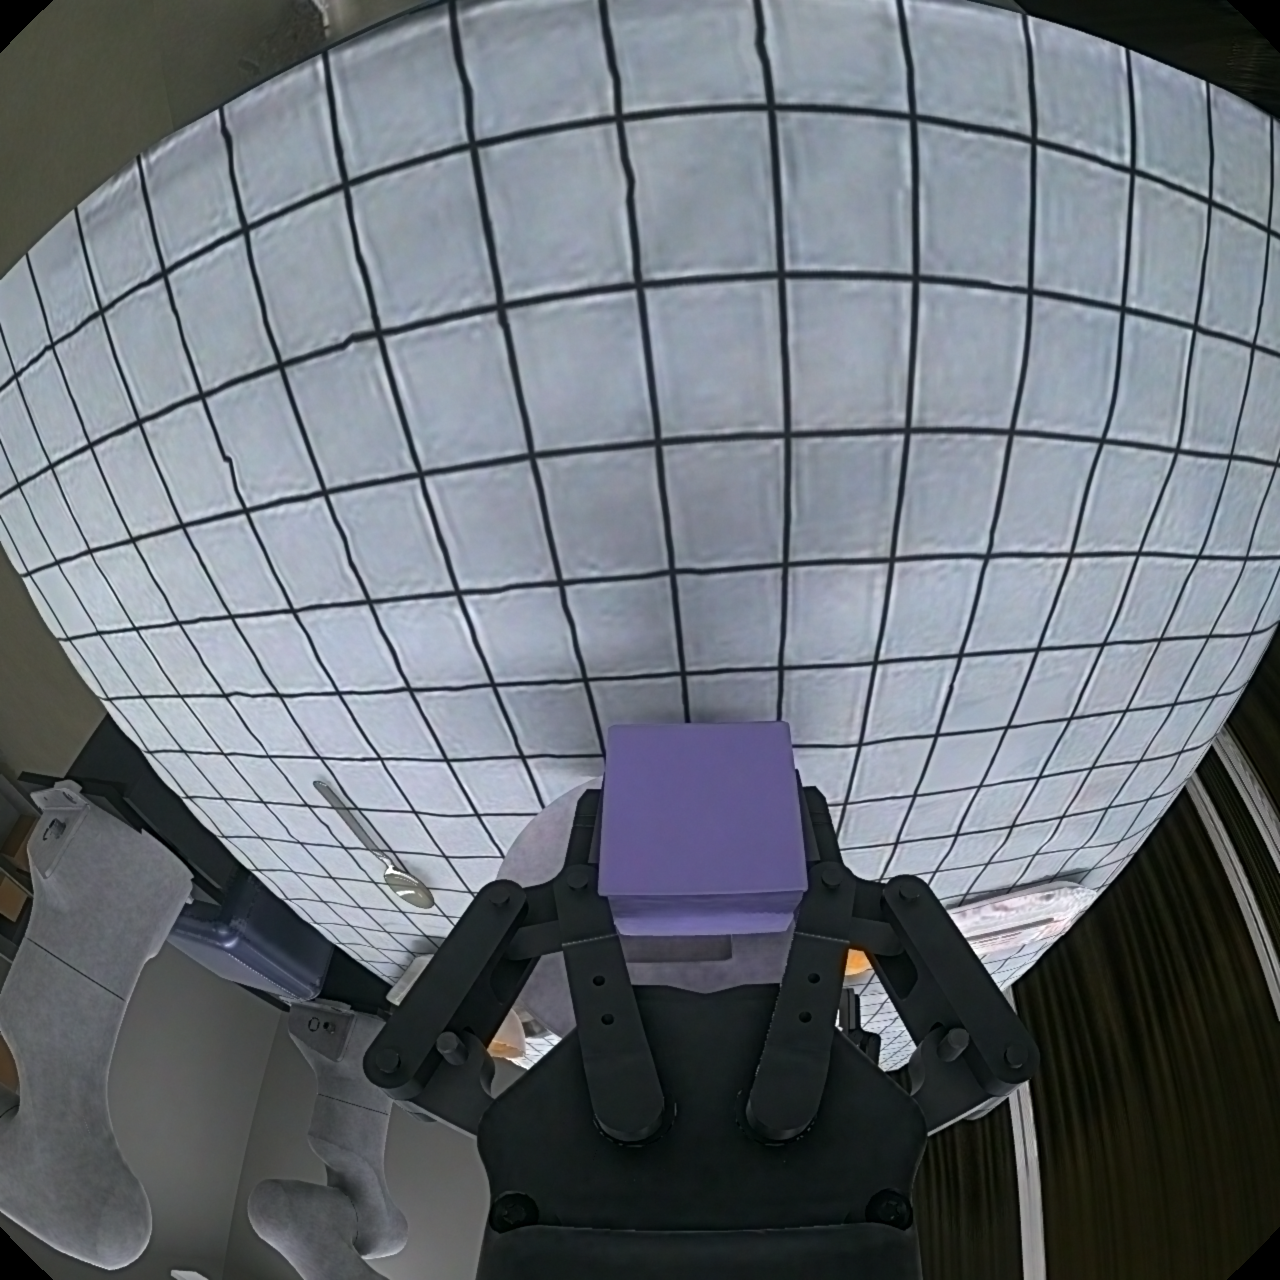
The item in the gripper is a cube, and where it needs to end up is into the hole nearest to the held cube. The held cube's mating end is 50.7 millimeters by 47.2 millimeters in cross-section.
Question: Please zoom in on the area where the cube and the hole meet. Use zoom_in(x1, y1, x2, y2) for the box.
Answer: zoom_in(440, 610, 890, 1060)
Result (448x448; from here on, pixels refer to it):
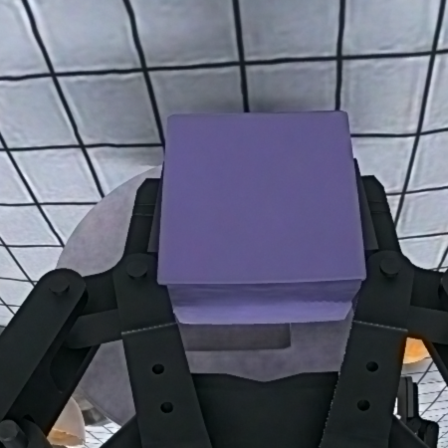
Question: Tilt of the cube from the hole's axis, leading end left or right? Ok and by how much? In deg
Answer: Left, 1.7°
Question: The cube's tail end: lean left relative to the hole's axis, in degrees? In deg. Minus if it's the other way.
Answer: -1.7
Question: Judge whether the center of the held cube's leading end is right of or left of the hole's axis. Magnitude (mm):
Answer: Right, 18.0 mm
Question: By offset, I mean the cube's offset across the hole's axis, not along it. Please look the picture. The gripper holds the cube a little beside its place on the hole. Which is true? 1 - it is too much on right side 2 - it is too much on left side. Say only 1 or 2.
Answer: 1
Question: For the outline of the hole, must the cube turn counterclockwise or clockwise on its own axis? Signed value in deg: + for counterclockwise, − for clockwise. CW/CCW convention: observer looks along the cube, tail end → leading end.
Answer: +0.3
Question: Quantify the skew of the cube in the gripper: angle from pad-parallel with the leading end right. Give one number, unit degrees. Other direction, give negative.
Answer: +0.2
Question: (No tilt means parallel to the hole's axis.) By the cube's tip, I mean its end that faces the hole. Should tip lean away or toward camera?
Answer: toward
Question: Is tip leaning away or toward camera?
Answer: away
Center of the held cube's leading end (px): x=261, y=253
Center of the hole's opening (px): x=210, y=283
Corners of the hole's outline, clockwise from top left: x=141, y=225, x=286, y=219, x=291, y=348, x=127, y=349
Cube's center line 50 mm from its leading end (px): x=264, y=189
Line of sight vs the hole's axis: 26.7°
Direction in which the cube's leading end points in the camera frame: [0.08, 0.64, 0.76]
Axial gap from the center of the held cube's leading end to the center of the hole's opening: 15.7 mm
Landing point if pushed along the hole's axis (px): x=263, y=275
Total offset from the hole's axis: 18.0 mm
